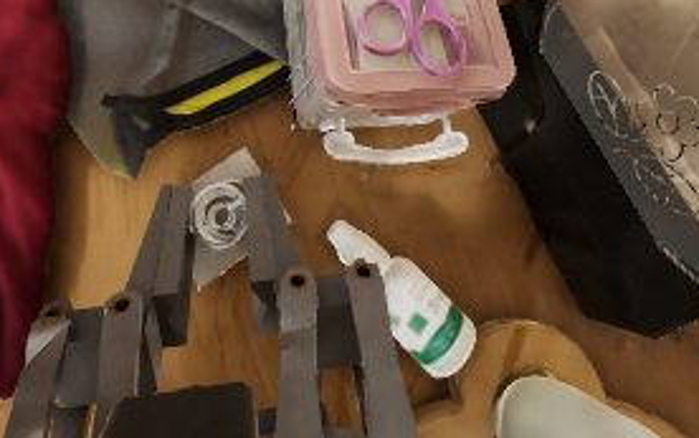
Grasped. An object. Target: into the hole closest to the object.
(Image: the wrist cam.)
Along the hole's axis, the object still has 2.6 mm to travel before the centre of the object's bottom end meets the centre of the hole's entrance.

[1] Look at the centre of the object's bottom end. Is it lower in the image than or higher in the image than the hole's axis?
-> lower
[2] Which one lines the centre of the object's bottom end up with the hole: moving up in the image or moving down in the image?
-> up
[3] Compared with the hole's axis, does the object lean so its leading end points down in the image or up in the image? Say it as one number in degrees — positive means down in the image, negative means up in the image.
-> +3
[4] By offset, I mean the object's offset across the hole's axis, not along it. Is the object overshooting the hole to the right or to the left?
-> left
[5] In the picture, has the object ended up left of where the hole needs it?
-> Yes
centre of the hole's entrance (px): (229, 208)
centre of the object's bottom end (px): (223, 217)
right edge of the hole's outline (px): (256, 208)
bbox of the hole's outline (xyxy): [201, 179, 256, 238]
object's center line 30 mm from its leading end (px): (219, 215)
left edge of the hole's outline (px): (201, 208)
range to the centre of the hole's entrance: 22.4 cm
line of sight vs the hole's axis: 1 degree
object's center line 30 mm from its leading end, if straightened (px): (220, 219)
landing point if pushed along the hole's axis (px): (223, 217)
